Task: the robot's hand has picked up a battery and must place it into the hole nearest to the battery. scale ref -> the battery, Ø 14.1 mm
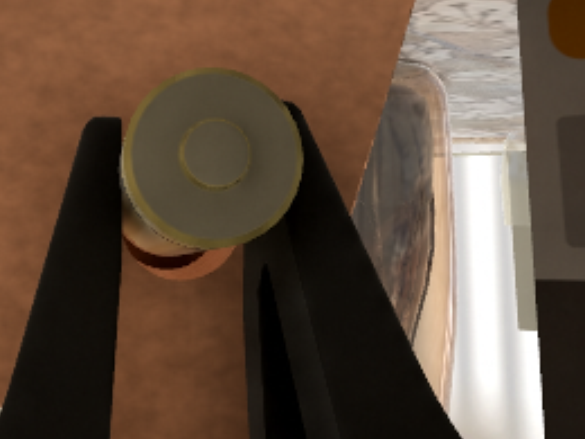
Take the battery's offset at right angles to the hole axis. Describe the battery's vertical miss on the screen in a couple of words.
Too far up
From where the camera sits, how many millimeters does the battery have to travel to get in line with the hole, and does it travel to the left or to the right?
2 mm, to the right
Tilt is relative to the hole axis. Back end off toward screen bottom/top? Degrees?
Toward screen top, 4°
